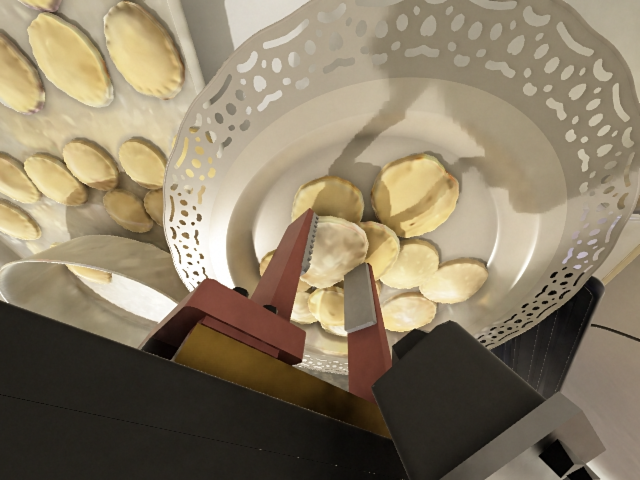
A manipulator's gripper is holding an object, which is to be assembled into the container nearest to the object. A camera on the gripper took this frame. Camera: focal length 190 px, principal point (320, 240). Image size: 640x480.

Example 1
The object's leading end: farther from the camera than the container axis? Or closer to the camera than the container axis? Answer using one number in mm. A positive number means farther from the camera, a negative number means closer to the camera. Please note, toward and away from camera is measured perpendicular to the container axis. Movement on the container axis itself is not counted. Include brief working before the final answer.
Leading end at (325, 254), container at (369, 279)
Gap along the axis ≈ 6.5 mm
Pushed straight in, it lands at (325, 249)
Its miss has a component of 34.5 px closer to the camera
Scale that way ≈ 1.05 px/mm
Offset = 34.5 / 1.05 = 32.9 mm
So: -32.9

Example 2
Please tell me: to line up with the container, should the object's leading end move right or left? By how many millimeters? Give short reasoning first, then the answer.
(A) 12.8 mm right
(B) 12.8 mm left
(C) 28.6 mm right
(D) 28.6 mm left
Leading end at (325, 254), container at (369, 279)
Gap along the axis ≈ 6.5 mm
Pushed straight in, it lands at (325, 249)
Its miss has a component of 39.7 px left
Scale that way ≈ 1.39 px/mm
Offset = 39.7 / 1.39 = 28.6 mm
So: C

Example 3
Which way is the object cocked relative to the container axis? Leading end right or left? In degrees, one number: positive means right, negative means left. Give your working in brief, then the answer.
Leading end at (325, 254)
10 mm back along its center line: (326, 264)
If it were straight, that would be at (325, 264)
The difference has a component of 1.4 px right
At about 1.61 px/mm, that's 1.4 / 1.61 = 0.9 mm
Its tail end leans asin(0.9 / 10) = 5° that way, so its leading end points left
So: -5
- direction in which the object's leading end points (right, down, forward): [-0.03, -0.53, 0.85]
